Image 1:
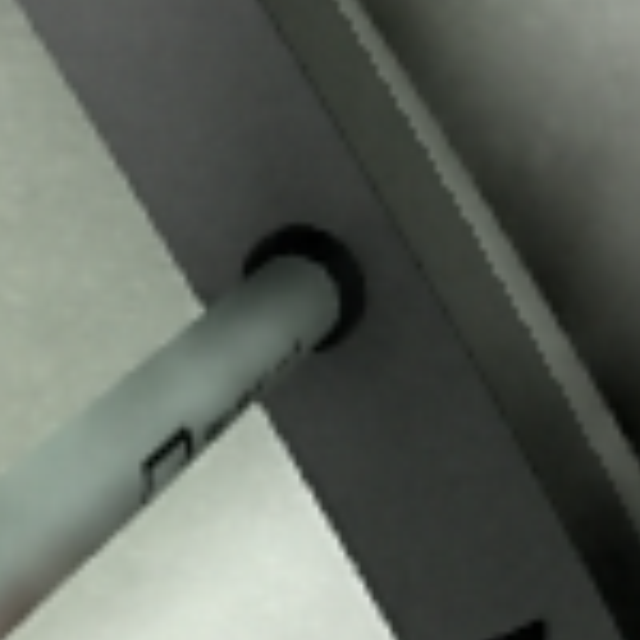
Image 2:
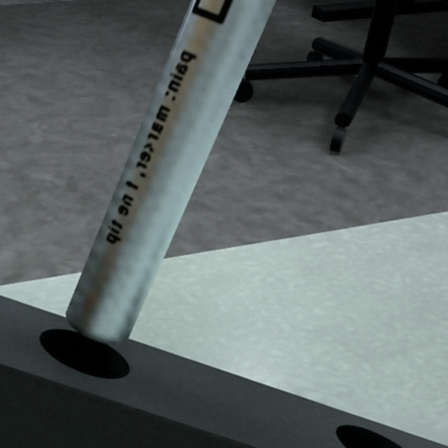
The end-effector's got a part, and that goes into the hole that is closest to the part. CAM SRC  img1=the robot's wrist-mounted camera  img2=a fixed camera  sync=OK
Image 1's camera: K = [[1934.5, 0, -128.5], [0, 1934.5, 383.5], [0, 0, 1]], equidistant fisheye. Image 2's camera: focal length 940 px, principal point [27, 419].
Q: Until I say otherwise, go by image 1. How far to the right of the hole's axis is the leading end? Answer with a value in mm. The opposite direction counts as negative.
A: 0.6
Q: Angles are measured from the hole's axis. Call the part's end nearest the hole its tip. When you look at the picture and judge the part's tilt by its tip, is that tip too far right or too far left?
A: The tip is too far right.
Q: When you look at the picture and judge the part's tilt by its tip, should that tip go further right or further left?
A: The tip should go further left.
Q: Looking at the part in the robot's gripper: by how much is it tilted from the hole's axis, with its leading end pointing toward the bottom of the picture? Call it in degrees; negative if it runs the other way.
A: -1
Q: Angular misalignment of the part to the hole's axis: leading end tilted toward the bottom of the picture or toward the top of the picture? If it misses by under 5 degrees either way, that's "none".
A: none
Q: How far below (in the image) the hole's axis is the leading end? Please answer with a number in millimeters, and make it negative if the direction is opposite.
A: -0.4
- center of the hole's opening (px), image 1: [302, 289]
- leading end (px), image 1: [297, 297]
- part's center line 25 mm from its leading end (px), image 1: [222, 363]
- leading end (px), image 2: [94, 330]
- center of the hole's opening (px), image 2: [84, 353]
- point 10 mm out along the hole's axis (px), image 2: [107, 298]
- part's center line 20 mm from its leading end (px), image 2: [143, 213]
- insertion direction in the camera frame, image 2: [-0.33, 0.83, 0.46]
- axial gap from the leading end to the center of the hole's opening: 4.5 mm
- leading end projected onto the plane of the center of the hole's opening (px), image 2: [84, 354]
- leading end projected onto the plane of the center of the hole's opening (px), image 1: [307, 287]
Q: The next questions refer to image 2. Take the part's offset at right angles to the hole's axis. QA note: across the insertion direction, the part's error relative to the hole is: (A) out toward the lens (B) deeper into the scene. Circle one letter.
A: A
